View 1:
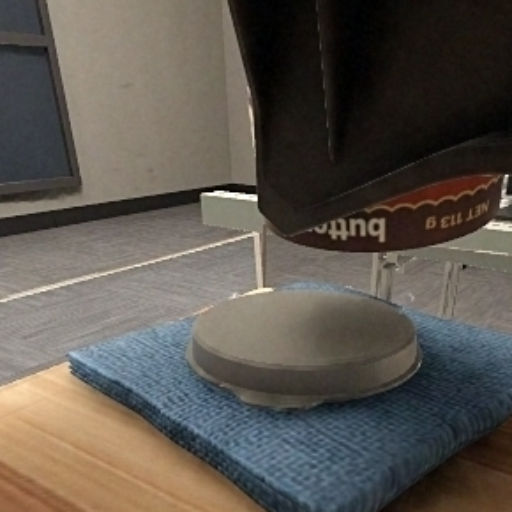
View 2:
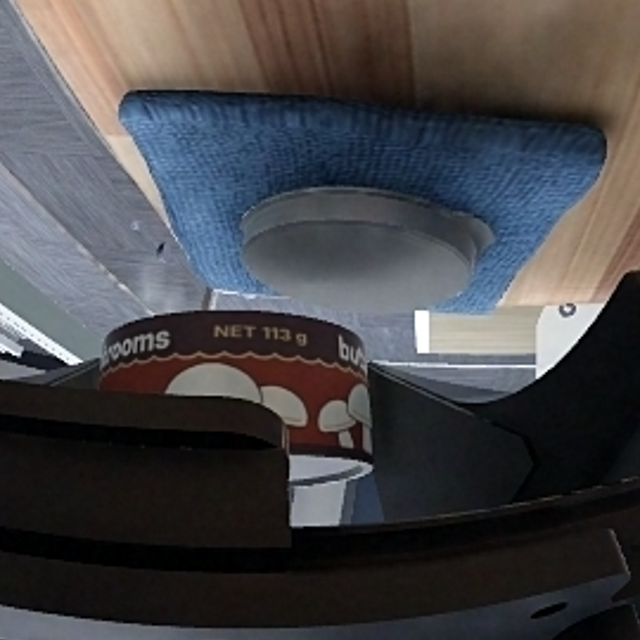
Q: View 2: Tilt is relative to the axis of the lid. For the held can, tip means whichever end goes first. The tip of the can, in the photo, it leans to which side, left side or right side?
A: left
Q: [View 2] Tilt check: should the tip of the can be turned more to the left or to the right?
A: right
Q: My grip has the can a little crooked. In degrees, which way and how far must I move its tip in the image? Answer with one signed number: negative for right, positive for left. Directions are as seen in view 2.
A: -11°
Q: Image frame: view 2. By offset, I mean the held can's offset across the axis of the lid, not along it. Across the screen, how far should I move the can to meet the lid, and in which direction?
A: 27.4 mm to the right
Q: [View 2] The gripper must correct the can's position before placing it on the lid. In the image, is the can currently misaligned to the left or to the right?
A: To the left
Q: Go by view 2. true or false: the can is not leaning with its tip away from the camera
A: false
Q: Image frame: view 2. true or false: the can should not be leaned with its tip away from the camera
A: true
